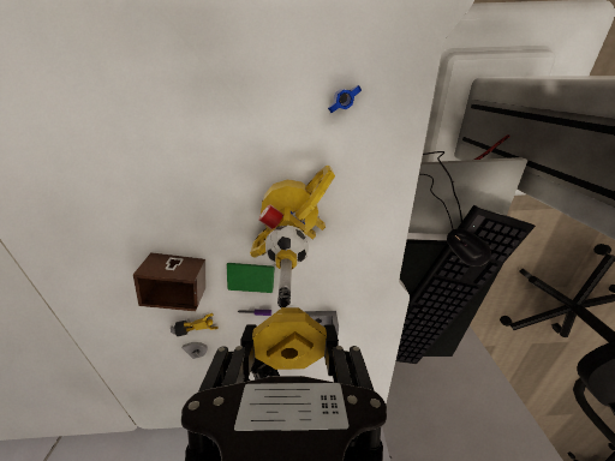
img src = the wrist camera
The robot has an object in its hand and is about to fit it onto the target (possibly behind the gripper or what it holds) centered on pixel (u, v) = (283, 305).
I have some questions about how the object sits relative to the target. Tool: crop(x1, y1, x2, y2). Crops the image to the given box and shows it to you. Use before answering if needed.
crop(230, 250, 360, 380)
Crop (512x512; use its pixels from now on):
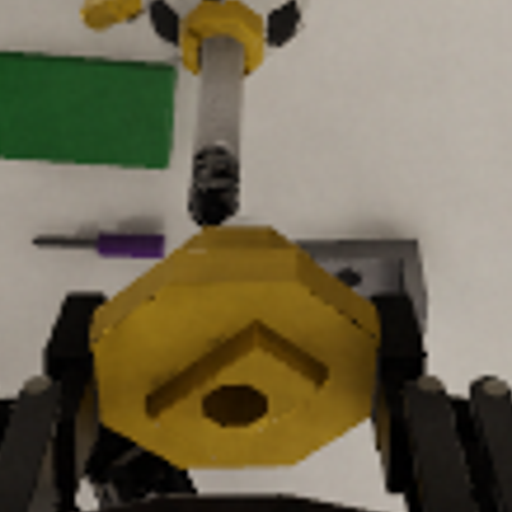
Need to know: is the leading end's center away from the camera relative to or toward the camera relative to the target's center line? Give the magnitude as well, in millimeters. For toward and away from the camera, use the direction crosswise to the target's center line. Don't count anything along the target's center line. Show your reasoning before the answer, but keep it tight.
Leading end at (238, 279), target at (212, 217)
Gap along the axis ≈ 12.4 mm
Pushed straight on, it lands at (239, 229)
Its miss has a component of 11.1 px away from the camera
Scale that way ≈ 3.64 px/mm
Offset = 11.1 / 3.64 = 3.0 mm
Answer: 3.0 mm away
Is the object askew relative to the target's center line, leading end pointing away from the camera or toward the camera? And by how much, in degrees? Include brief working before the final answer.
Leading end at (238, 279)
20 mm back along its center line: (236, 371)
If it were straight, that would be at (236, 373)
The difference has a component of 1.2 px toward the camera
At about 3.78 px/mm, that's 1.2 / 3.78 = 0.3 mm
Its rear end leans asin(0.3 / 20) = 1° that way, so its leading end points away from the camera
Answer: 1° away
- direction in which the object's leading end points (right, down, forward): [-0.04, -0.49, 0.87]
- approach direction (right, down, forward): [-0.03, -0.51, 0.86]
